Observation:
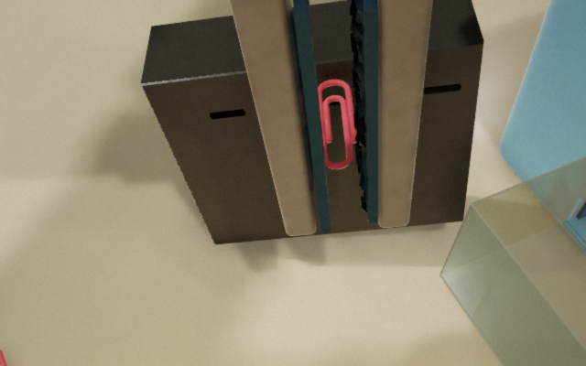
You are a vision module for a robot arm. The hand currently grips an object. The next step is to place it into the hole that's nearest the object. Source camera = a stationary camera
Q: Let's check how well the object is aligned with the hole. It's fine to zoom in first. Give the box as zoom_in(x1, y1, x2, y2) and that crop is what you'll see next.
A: zoom_in(210, 10, 410, 210)
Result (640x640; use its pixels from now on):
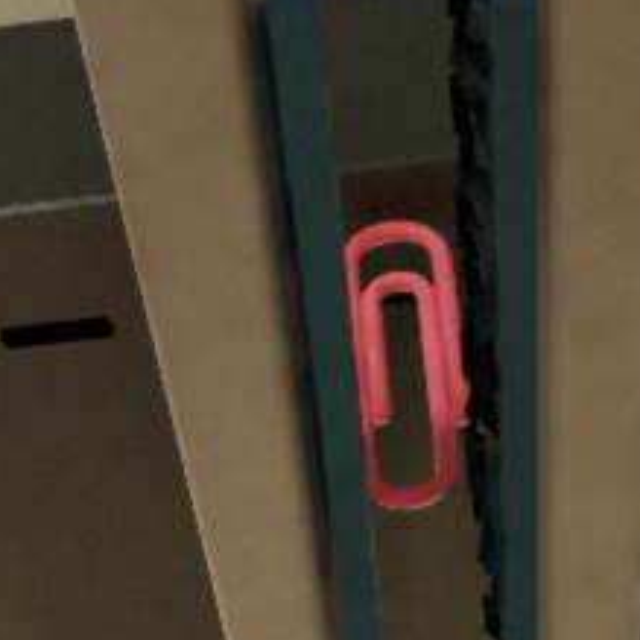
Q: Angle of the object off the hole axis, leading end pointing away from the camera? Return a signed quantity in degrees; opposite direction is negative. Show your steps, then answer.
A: If it were straight, the object would be seen about 43° from end-on
It's seen about 39° from end-on
Its rear end leans 43 - 39 = 4° towards the camera, so its leading end points away from the camera
So: 4
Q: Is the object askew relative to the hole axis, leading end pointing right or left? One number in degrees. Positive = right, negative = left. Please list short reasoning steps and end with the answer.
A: Leading end at (390, 224)
20 mm back along its center line: (410, 406)
If it were straight, that would be at (406, 421)
The difference has a component of 5.1 px right
At about 14.28 px/mm, that's 5.1 / 14.28 = 0.4 mm
Its rear end leans asin(0.4 / 20) = 1° that way, so its leading end points left
So: -1
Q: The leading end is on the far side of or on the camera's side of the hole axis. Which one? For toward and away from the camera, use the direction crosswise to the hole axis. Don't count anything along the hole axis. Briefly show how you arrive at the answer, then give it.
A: Leading end at (390, 224), hole at (393, 293)
Gap along the axis ≈ 0.7 mm
Pushed straight in, it lands at (390, 218)
Its miss has a component of 75.2 px towards the camera
Scale that way ≈ 9.24 px/mm
Offset = 75.2 / 9.24 = 8.1 mm
So: Camera's side
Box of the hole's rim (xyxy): [333, 277, 453, 309]
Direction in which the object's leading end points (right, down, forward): [-0.03, -0.74, 0.67]
